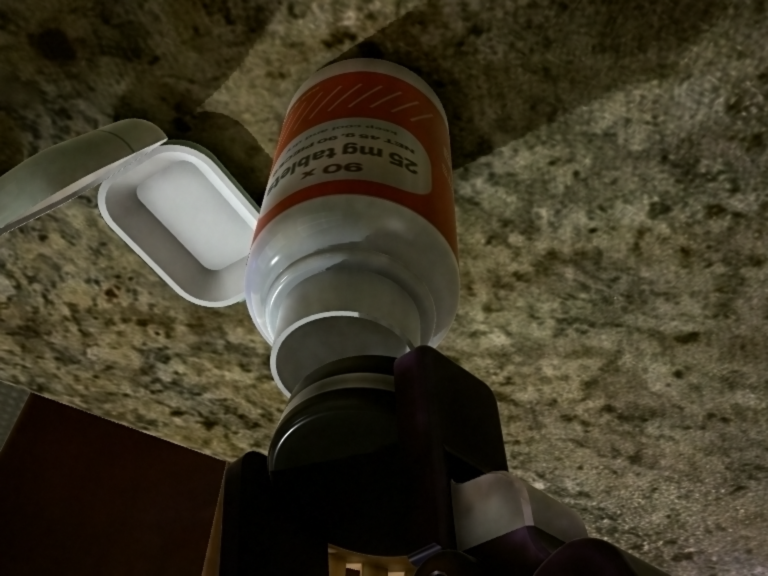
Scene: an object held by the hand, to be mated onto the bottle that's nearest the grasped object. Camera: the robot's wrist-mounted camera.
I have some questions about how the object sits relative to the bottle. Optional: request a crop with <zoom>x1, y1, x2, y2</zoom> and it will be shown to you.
<zoom>160, 126, 610, 576</zoom>
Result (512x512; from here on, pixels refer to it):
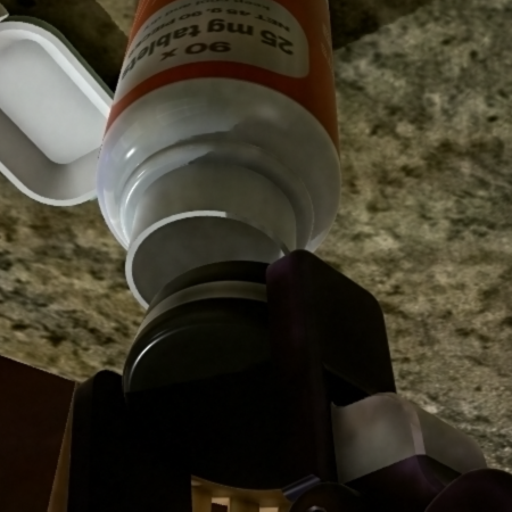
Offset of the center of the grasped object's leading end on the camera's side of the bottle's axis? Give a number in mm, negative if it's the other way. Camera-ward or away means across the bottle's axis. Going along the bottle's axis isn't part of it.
-2.8
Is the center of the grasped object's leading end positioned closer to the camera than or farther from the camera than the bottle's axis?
farther
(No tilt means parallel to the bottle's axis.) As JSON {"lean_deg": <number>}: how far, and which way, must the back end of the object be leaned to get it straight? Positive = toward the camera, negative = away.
{"lean_deg": -6.1}
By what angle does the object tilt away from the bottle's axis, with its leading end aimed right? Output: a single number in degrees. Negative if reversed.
8.5
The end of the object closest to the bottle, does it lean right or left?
It leans right.
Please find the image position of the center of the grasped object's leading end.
(254, 350)
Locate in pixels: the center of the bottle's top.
(211, 275)
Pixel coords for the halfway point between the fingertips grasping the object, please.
(219, 335)
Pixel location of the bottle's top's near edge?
(213, 210)
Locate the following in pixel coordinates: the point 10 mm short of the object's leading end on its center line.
(244, 392)
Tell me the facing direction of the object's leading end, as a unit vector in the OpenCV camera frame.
[0.17, -0.53, 0.83]
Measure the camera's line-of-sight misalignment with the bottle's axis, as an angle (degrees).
44.9
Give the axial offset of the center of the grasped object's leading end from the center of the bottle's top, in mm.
14.9
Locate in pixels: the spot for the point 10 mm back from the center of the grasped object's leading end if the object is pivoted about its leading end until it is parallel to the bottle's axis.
(252, 397)
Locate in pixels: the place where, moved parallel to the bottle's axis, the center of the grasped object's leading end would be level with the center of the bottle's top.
(256, 289)
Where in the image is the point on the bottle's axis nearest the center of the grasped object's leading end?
(205, 336)
